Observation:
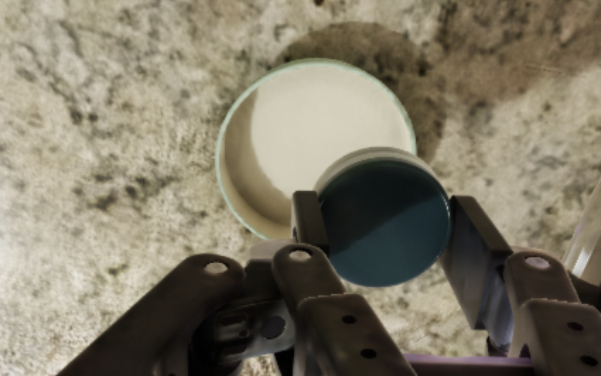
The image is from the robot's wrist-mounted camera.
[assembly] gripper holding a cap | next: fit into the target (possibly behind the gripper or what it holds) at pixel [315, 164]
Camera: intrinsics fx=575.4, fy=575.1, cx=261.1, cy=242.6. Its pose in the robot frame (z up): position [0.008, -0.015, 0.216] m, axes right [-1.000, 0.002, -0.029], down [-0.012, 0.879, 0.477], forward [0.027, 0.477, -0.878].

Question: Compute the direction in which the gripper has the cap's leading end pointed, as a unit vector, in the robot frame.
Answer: [-0.02, 0.01, -1.00]
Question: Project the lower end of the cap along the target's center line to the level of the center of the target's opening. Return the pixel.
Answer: (358, 162)
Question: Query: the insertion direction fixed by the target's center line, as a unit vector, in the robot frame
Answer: [0.00, 0.00, -1.00]
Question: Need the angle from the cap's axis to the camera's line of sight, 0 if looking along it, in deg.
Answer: 25.7°
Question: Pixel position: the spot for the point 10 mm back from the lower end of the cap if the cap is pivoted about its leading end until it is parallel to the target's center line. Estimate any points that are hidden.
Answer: (380, 225)
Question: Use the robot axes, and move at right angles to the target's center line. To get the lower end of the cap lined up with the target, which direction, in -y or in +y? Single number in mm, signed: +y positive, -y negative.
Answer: 1
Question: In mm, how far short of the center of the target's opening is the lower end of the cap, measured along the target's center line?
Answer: 41 mm
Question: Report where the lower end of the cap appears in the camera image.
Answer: (375, 210)
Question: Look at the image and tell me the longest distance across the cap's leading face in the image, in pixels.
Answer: 137 px
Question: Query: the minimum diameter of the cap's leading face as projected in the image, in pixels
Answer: 120 px
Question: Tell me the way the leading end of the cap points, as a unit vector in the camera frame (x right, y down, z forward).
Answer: [0.05, -0.47, 0.88]
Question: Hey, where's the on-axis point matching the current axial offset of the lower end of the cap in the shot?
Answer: (322, 212)
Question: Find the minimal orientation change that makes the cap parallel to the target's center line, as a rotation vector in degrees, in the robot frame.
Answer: [-1, -1, 0]
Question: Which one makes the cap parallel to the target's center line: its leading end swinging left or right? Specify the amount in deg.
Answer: left, 0.8°
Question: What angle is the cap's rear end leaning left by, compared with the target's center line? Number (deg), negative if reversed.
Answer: 0.8
